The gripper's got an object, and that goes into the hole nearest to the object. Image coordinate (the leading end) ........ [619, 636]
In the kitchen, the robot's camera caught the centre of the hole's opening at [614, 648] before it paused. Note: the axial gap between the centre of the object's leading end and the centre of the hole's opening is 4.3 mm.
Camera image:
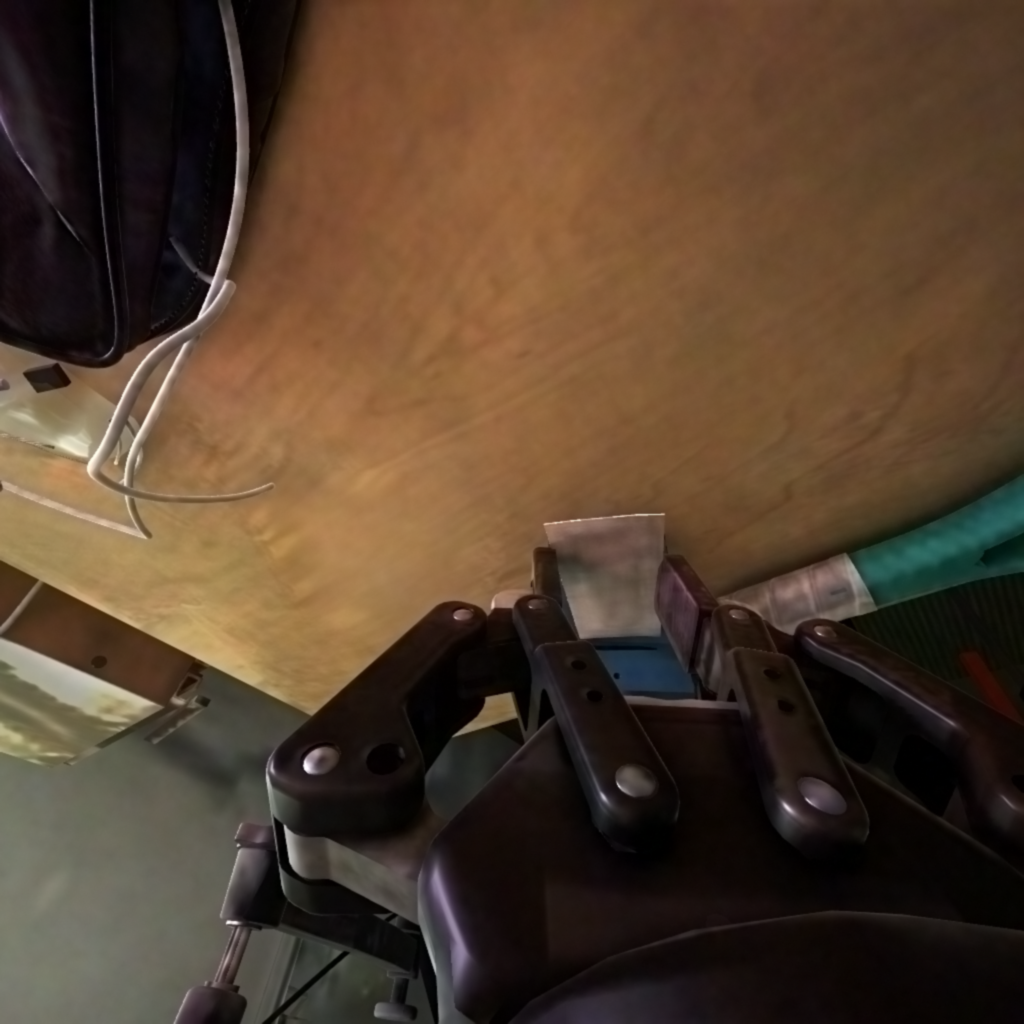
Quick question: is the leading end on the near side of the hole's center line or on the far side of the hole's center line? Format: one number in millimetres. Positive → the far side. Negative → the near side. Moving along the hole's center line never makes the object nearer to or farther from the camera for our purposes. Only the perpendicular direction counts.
3.3
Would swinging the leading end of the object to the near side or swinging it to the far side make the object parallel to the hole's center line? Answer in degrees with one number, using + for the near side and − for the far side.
14
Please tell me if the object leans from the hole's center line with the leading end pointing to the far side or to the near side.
Far side
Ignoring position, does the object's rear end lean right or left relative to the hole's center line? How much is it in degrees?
Left, 5 degrees
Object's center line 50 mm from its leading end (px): [612, 587]
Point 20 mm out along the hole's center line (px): [616, 621]
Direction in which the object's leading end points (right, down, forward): [0.23, 0.57, 0.79]
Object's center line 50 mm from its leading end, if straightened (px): [625, 561]
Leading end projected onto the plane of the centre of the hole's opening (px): [619, 642]
